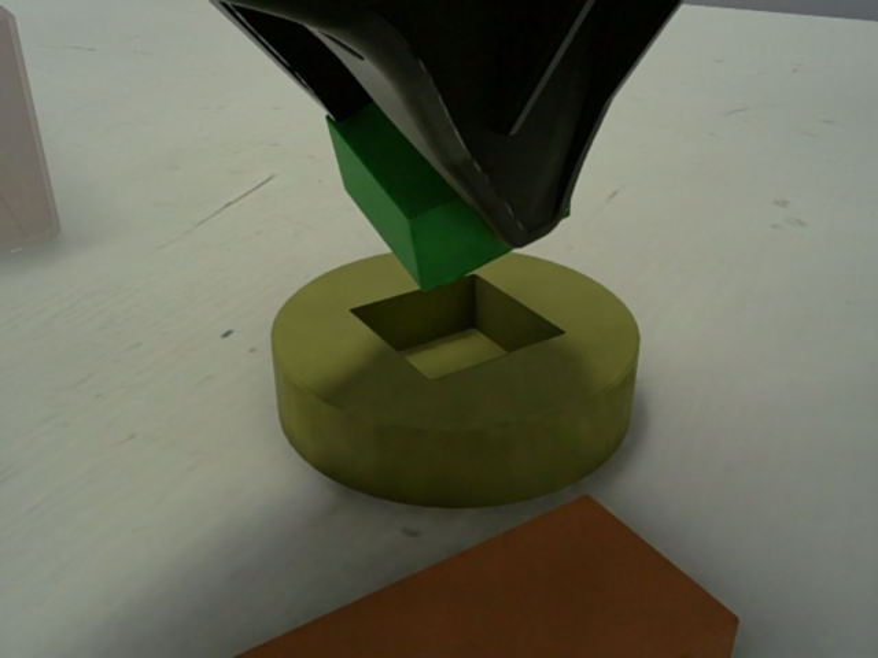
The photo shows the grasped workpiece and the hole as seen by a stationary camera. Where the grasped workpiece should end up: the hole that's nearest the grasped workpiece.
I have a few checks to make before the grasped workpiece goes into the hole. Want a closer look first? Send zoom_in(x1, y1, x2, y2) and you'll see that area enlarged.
zoom_in(230, 80, 630, 480)
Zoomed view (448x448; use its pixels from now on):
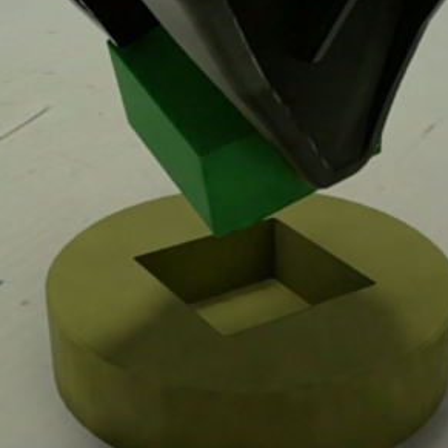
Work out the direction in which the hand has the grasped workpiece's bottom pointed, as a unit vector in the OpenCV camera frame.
[0.11, 0.59, 0.80]
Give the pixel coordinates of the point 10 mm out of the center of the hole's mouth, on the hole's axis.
(252, 221)
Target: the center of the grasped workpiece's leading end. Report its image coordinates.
(254, 156)
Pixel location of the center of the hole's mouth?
(251, 270)
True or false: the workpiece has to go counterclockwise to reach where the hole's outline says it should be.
True.
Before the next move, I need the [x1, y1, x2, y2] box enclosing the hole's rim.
[131, 216, 377, 336]
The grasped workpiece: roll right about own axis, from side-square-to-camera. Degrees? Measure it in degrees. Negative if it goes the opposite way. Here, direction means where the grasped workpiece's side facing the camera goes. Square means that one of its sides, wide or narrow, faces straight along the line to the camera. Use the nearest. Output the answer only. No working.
25
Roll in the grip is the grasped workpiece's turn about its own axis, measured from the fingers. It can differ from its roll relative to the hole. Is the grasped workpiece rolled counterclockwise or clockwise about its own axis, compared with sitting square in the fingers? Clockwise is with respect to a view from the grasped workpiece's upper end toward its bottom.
clockwise
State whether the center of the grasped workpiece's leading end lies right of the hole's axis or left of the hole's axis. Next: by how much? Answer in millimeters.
0.1 mm right
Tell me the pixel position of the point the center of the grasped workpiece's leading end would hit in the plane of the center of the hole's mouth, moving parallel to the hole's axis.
(252, 270)
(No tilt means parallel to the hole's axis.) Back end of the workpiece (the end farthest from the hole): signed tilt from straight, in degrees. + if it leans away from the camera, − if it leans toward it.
-25°
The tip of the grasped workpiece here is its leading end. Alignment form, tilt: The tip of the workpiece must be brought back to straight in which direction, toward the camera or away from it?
The tip must be brought back 25° toward the camera.
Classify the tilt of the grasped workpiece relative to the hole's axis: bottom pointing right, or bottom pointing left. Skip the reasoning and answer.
right
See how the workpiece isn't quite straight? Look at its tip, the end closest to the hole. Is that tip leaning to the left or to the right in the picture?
Right
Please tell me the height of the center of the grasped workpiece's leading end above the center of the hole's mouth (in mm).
22.7
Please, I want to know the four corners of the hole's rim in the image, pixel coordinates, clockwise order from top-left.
(131, 257), (274, 216), (377, 283), (224, 336)
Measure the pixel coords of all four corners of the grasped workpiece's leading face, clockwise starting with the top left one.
(152, 144), (278, 82), (360, 169), (226, 240)
